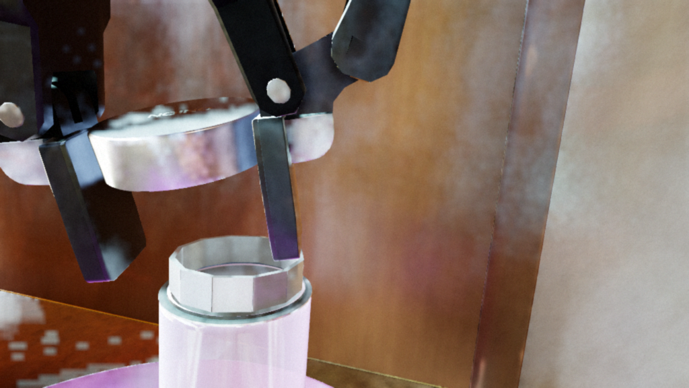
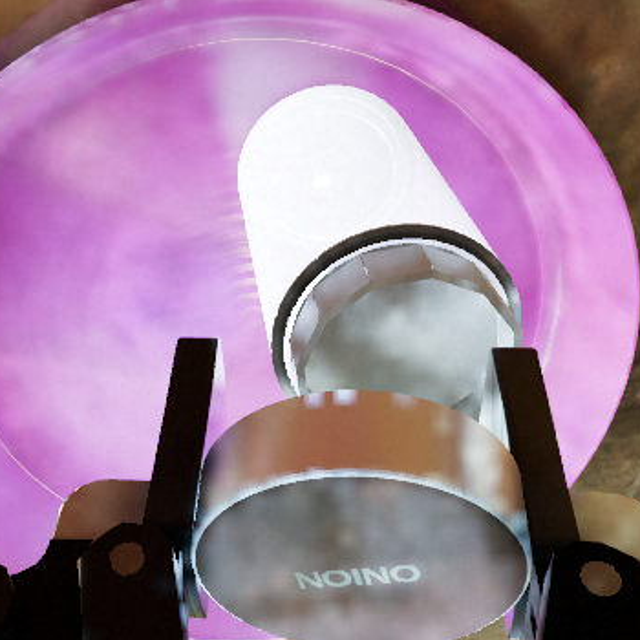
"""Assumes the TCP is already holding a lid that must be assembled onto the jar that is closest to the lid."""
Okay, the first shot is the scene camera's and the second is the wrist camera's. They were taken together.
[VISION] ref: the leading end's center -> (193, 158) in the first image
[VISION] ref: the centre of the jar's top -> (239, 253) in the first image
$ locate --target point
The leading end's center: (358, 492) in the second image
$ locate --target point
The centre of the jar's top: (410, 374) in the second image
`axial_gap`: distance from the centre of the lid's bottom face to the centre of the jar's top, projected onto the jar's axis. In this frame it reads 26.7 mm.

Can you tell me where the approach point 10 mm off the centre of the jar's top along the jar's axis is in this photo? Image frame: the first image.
(241, 219)
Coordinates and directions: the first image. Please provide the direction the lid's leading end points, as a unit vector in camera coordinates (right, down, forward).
[0.08, 0.90, 0.42]
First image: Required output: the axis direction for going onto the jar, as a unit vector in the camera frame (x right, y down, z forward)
[-0.08, 0.98, 0.17]
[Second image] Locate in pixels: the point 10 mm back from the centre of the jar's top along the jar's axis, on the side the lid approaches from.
(425, 410)
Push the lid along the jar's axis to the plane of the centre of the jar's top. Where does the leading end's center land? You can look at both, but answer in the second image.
(327, 383)
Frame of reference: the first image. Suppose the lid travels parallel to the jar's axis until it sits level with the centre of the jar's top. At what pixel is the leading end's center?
(192, 251)
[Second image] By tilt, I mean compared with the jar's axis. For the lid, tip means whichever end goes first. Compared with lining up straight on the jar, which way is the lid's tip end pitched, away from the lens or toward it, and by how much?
Toward the lens, 12°
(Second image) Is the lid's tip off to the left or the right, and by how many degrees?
The right, 14°
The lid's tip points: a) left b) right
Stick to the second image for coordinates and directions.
b
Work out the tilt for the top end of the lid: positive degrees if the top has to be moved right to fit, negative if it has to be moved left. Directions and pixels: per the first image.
+13°
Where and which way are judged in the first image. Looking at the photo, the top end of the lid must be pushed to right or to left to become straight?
right
